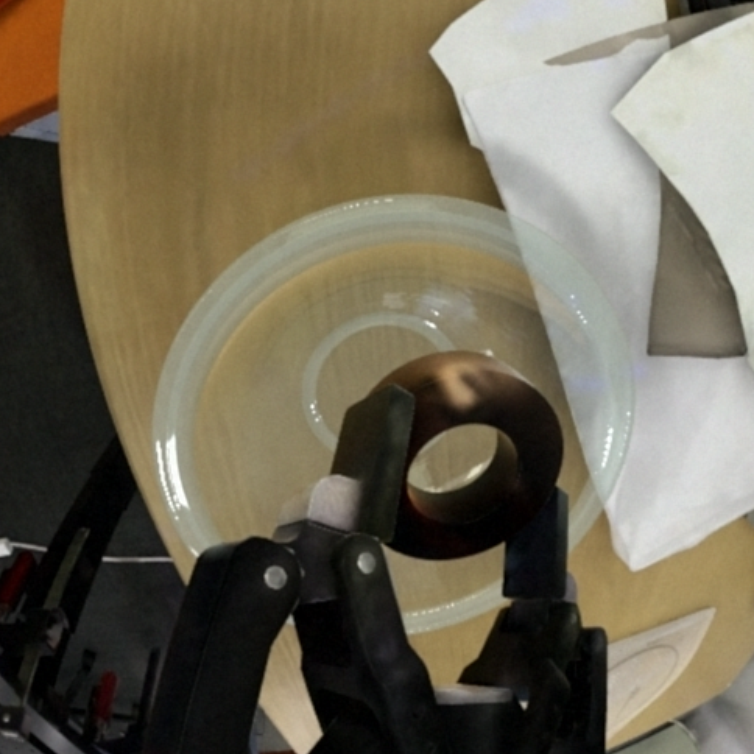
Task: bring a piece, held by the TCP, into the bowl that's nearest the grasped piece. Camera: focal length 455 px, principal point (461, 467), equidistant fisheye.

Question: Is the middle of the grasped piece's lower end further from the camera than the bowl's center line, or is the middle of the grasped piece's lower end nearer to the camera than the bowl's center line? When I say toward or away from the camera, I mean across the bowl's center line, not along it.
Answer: Nearer

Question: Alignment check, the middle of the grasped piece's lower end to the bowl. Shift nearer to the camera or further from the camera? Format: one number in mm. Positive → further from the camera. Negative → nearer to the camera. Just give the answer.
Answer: +7.6
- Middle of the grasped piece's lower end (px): (447, 447)

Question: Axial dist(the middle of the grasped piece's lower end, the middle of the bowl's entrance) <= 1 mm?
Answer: No
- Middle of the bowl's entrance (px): (416, 474)
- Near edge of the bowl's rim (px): (309, 252)
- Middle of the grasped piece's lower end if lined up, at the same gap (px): (418, 481)
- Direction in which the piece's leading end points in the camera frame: [-0.31, -0.52, 0.80]
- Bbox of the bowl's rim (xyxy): [178, 229, 617, 627]
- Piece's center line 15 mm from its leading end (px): (461, 471)
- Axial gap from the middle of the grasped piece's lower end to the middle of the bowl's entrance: 4.1 mm

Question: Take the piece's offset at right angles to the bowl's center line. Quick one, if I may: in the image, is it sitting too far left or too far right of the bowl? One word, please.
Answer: right

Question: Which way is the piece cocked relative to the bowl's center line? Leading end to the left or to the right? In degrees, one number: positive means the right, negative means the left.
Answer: -1

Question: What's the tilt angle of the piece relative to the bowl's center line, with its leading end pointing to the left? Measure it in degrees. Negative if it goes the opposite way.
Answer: +1
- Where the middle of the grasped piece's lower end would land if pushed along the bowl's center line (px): (443, 441)
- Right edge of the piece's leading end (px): (536, 404)
